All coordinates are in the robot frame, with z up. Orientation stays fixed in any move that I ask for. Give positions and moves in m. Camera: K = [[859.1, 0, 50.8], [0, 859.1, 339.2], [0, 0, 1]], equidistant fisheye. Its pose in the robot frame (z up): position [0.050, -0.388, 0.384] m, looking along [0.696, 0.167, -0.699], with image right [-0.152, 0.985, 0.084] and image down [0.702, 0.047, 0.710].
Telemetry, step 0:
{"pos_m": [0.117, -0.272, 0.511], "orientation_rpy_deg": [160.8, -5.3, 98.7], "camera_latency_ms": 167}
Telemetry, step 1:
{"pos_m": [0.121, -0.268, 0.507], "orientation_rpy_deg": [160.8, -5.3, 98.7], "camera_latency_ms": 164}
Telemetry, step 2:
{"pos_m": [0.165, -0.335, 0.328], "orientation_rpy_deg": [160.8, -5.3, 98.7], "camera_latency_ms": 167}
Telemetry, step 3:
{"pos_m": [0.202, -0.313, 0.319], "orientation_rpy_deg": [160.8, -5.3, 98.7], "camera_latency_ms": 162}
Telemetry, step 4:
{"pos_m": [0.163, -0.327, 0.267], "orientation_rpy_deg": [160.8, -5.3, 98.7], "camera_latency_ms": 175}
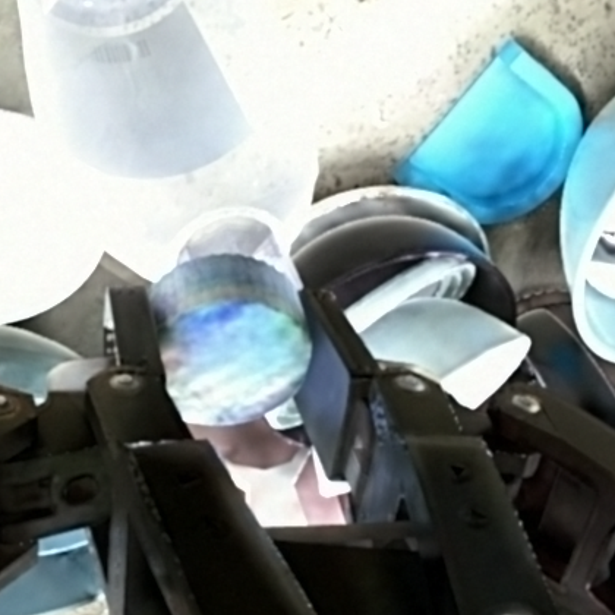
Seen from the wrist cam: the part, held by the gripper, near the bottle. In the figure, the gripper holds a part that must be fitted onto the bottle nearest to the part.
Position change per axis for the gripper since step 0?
[0.046, -0.055, -0.244]

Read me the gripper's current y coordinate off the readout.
-0.327 m

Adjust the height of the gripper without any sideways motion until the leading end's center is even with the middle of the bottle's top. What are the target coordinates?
[0.163, -0.327, 0.250]

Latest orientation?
[160.8, -5.3, 98.7]
